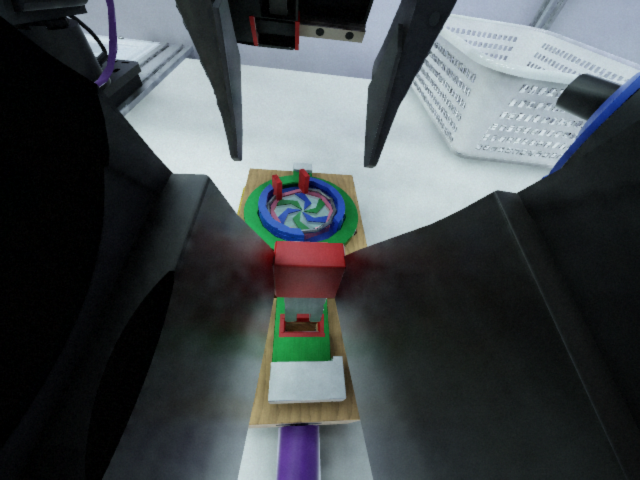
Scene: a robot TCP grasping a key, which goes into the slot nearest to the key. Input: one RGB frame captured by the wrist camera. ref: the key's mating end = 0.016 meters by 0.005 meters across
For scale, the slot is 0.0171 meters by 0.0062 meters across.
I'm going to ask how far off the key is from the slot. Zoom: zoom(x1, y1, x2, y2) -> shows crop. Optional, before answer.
zoom(220, 230, 360, 370)
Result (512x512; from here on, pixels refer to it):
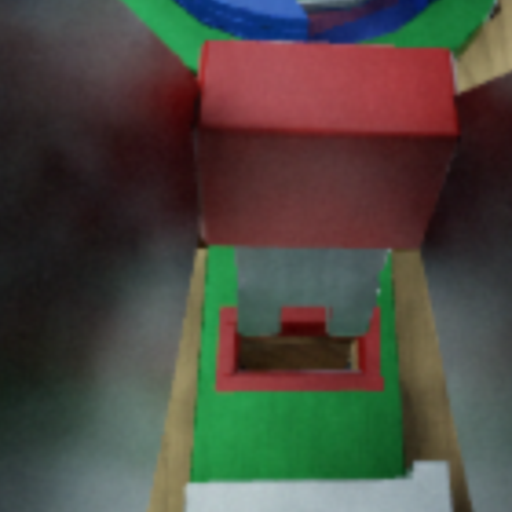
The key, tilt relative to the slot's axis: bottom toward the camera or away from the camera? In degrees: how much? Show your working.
Bottom at (301, 327)
50 mm back along its center line: (328, 98)
If it were straight, that would be at (333, 102)
The difference has a component of 3.5 px away from the camera
At about 9.67 px/mm, that's 3.5 / 9.67 = 0.4 mm
Its tail end leans asin(0.4 / 50) = 0° that way
Answer: 0°
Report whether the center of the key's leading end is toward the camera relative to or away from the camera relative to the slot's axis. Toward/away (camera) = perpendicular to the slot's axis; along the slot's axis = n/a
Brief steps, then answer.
Bottom at (301, 327), slot at (299, 347)
Gap along the axis ≈ 13.6 mm
Pushed straight in, it lands at (296, 364)
Its miss has a component of 16.8 px toward the camera
Scale that way ≈ 7.14 px/mm
Offset = 16.8 / 7.14 = 2.4 mm
Answer: toward
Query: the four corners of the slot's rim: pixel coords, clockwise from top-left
(238, 324), (360, 324), (362, 370), (236, 371)
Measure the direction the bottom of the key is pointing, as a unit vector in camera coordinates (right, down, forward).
[-0.10, 0.64, 0.76]
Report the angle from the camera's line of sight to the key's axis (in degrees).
22°
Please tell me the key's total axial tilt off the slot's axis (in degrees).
1°
